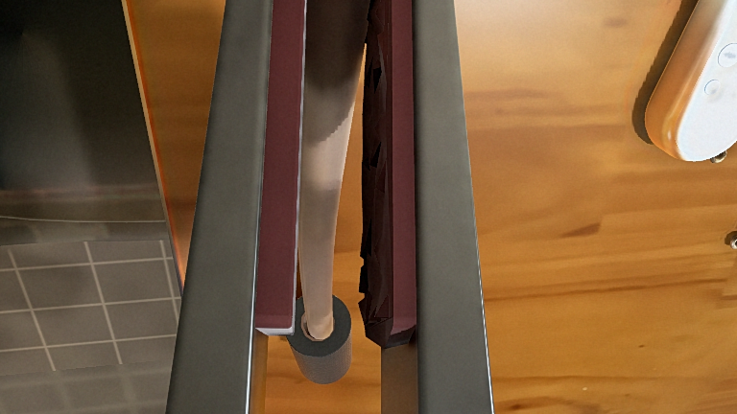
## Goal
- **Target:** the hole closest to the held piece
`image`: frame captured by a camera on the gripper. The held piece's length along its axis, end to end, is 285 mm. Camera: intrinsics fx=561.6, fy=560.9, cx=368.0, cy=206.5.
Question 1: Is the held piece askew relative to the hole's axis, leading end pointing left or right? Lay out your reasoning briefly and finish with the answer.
Leading end at (320, 326)
50 mm back along its center line: (317, 278)
If it were straight, that would be at (309, 273)
The difference has a component of 6.4 px right
At about 3.81 px/mm, that's 6.4 / 3.81 = 1.7 mm
Its rear end leans asin(1.7 / 50) = 2° that way, so its leading end points left
Answer: Left
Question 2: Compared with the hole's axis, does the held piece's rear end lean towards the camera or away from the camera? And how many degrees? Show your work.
If it were straight, the held piece would be seen about 16° from end-on
It's seen about 15° from end-on
Its rear end leans 16 - 15 = 1° towards the camera, so its leading end points away from the camera
Answer: 1° towards
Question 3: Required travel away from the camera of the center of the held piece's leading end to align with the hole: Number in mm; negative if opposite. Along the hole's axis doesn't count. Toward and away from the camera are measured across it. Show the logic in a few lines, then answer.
Leading end at (320, 326), hole at (317, 323)
Gap along the axis ≈ 24.7 mm
Pushed straight in, it lands at (323, 345)
Its miss has a component of 22.7 px towards the camera
Scale that way ≈ 2.54 px/mm
Offset = 22.7 / 2.54 = 8.9 mm
Answer: 8.9
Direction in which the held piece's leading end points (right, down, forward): [-0.06, 0.45, 0.89]
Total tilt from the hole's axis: 3°
